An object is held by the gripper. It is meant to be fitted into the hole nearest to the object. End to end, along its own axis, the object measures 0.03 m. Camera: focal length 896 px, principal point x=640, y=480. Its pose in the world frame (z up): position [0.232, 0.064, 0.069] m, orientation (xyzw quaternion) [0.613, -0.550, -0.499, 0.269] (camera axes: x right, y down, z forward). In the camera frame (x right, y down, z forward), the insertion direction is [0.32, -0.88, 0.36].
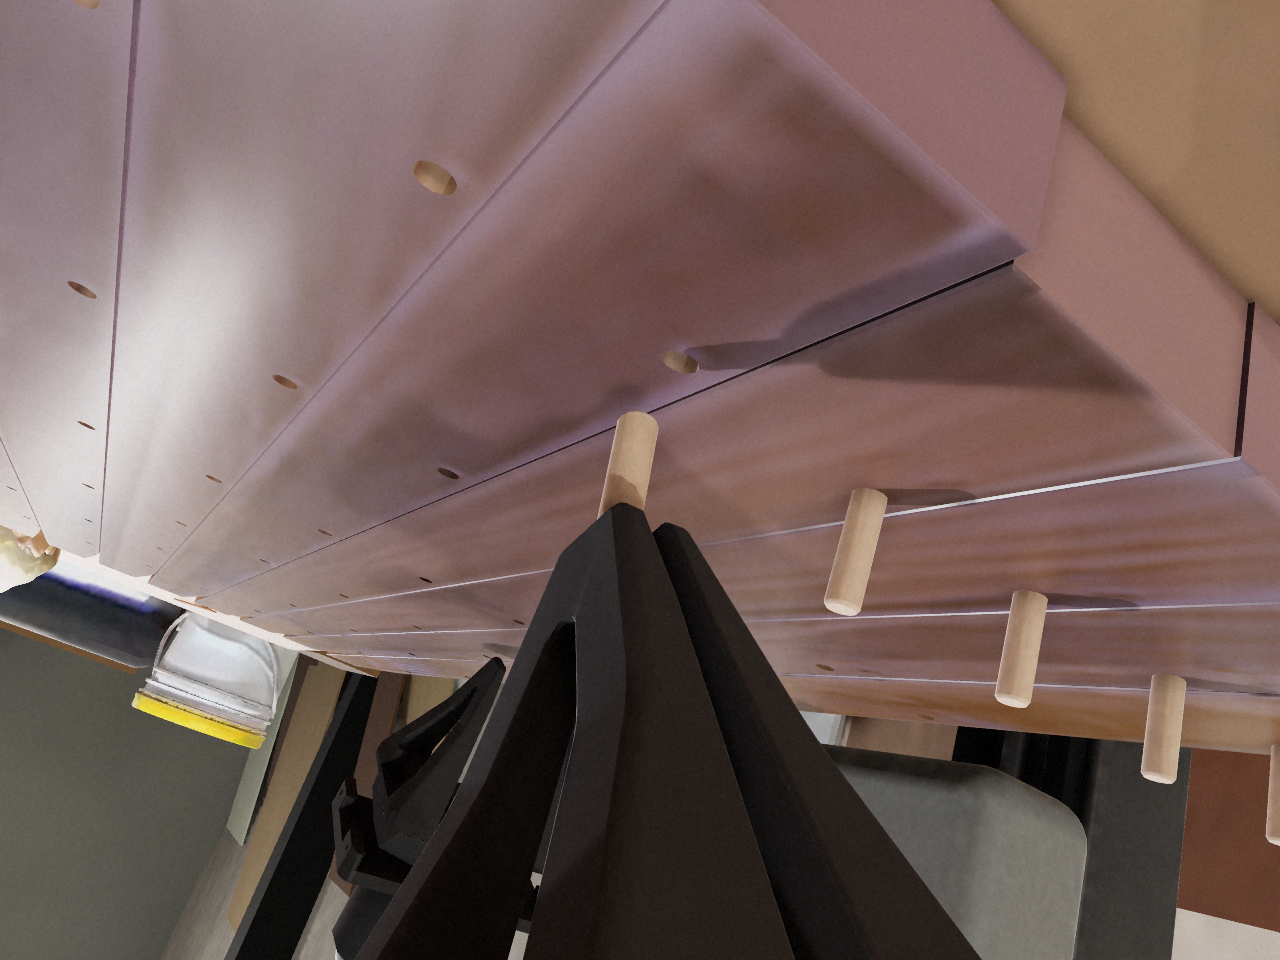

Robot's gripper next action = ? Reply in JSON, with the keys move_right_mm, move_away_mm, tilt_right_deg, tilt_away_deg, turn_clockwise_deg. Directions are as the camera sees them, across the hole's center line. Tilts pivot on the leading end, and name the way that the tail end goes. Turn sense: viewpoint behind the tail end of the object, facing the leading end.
{"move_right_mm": 2.6, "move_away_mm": -2.5, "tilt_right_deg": -8, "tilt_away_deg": 5, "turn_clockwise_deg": 0}
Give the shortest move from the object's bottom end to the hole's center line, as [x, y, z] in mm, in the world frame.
[1.7, -3.1, 0.0]
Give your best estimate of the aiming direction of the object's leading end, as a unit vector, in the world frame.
[-0.05, 0.16, -0.99]
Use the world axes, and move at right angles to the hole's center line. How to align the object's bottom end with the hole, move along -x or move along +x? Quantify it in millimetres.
+x, 1.7 mm
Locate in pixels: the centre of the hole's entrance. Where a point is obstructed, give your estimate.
x=680, y=362
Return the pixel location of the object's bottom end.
x=639, y=419
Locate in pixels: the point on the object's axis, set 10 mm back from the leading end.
x=626, y=484
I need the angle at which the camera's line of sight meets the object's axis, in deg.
61°
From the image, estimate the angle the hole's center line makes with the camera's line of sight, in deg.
61°
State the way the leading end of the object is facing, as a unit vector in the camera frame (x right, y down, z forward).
[0.17, -0.89, 0.43]
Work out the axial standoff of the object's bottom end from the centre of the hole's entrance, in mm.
9.2 mm
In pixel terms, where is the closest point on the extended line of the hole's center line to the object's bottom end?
x=659, y=419
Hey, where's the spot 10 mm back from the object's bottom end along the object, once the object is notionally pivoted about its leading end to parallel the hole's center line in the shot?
x=615, y=484
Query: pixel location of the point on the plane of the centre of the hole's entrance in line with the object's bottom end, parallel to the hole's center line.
x=659, y=363
